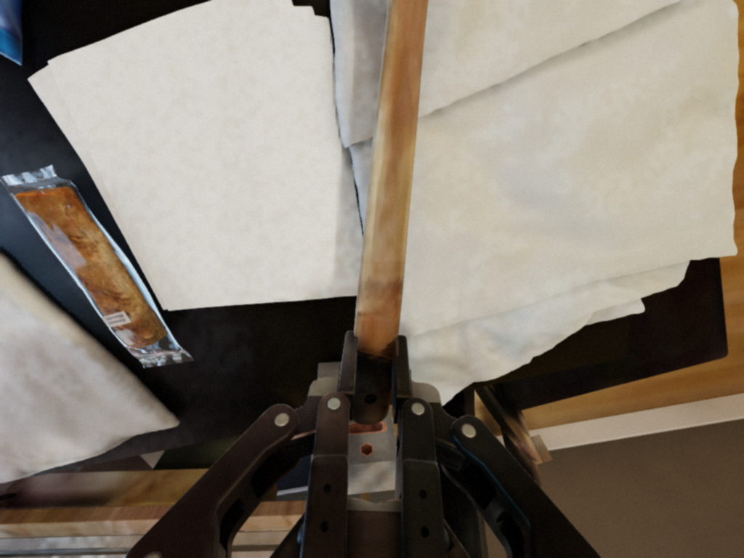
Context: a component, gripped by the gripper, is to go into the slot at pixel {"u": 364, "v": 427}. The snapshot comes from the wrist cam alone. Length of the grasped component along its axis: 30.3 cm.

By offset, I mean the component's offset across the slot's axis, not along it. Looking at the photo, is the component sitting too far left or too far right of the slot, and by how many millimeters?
Too far right, 2.0 mm
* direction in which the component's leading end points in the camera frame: [-0.07, 0.91, 0.41]

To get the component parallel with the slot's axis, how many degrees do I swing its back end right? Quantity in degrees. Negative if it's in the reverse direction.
-3

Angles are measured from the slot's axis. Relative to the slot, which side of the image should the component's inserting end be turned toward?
Right
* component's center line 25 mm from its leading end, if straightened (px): [368, 389]

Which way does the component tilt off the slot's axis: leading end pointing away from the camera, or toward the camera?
toward

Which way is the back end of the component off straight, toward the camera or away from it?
Away from the camera, by 2°.
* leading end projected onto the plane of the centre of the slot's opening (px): [367, 446]
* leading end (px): [367, 420]
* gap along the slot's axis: 2.42 cm

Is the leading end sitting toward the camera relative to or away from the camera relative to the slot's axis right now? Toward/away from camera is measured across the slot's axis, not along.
toward

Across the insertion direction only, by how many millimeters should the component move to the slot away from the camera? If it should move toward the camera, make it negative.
+13.6 mm
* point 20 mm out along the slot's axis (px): [364, 406]
